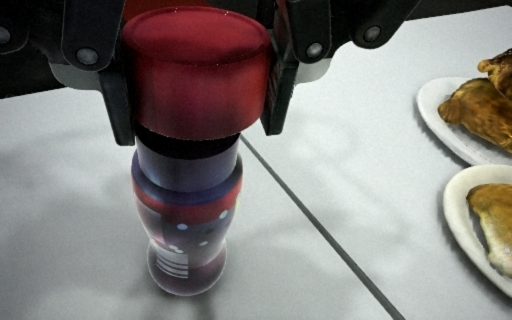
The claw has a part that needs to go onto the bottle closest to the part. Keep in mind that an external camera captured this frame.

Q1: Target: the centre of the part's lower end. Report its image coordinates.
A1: (199, 99)

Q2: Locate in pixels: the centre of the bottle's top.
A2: (189, 122)

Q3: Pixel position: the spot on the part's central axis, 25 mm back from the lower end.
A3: (199, 37)

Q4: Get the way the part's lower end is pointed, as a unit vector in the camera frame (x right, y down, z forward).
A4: [-0.11, 0.74, 0.66]

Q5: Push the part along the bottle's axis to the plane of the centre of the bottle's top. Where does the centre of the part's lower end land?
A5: (198, 116)

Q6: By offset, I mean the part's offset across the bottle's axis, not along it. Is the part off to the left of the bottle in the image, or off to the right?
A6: It's off to the right.

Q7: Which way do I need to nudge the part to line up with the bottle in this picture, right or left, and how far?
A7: Left, 4 mm

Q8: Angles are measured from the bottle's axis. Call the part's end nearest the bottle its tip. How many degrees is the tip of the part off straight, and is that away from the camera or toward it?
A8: 3°, toward the camera

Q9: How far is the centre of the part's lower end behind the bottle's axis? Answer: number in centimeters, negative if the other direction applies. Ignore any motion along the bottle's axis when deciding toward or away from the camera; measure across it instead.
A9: 0.4
